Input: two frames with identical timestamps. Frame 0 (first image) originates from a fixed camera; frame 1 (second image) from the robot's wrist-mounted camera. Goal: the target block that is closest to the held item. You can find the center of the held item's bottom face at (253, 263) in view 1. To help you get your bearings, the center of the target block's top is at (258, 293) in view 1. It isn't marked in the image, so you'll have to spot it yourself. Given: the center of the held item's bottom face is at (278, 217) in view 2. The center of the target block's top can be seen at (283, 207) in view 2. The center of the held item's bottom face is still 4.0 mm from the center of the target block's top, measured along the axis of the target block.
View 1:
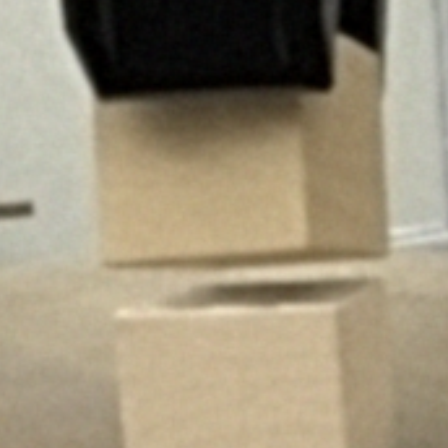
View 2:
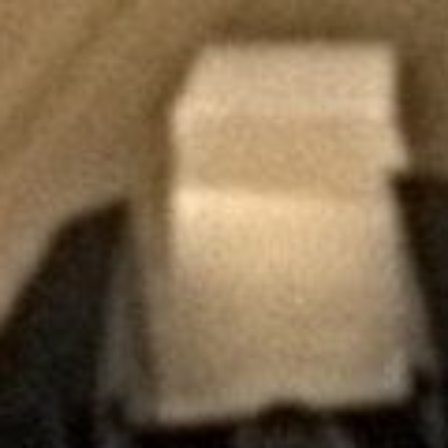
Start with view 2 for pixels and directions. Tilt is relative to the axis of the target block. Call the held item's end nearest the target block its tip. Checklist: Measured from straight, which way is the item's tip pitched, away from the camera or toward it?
The tip is pitched 3° away from the camera.
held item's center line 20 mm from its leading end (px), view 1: (245, 109)
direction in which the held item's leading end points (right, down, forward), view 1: [0.05, 1.00, -0.02]
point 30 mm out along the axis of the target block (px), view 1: (239, 58)
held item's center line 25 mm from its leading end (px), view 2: (285, 299)
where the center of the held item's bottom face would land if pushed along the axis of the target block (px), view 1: (255, 293)
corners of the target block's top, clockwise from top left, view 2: (173, 108), (387, 109), (388, 302), (186, 299)
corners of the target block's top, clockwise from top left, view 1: (109, 313), (195, 284), (386, 275), (337, 303)
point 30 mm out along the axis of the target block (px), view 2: (258, 308)
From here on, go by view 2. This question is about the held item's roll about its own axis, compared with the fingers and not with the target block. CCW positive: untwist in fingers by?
+12°
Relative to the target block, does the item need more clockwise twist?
No.
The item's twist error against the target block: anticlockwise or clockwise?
The twist error is clockwise.
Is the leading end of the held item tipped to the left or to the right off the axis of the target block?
left
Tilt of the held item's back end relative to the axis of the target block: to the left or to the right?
right
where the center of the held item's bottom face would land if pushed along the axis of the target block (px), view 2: (281, 205)
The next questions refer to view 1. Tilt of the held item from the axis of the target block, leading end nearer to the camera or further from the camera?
nearer
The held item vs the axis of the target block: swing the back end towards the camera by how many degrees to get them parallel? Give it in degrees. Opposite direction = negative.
7
